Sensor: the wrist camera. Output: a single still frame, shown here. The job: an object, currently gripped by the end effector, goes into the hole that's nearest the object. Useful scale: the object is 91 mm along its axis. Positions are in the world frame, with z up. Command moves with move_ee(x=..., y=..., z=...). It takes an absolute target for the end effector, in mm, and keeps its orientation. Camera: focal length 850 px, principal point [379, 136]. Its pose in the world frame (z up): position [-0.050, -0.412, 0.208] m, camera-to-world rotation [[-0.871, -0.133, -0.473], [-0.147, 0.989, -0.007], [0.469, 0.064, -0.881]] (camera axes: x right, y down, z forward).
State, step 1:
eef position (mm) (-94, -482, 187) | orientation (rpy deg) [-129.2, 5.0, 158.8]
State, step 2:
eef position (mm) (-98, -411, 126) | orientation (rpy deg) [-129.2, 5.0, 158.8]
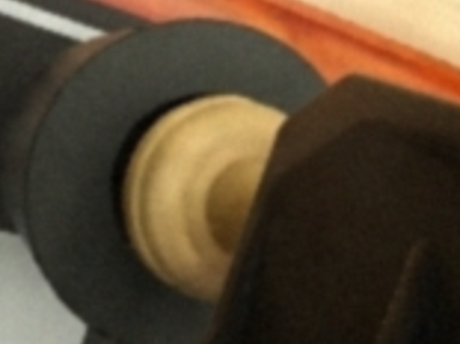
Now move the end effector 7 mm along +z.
move_ee(x=-98, y=-411, z=133)
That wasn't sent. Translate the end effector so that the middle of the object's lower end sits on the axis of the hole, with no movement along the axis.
move_ee(x=-100, y=-411, z=126)
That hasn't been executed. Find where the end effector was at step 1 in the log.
(-94, -482, 187)
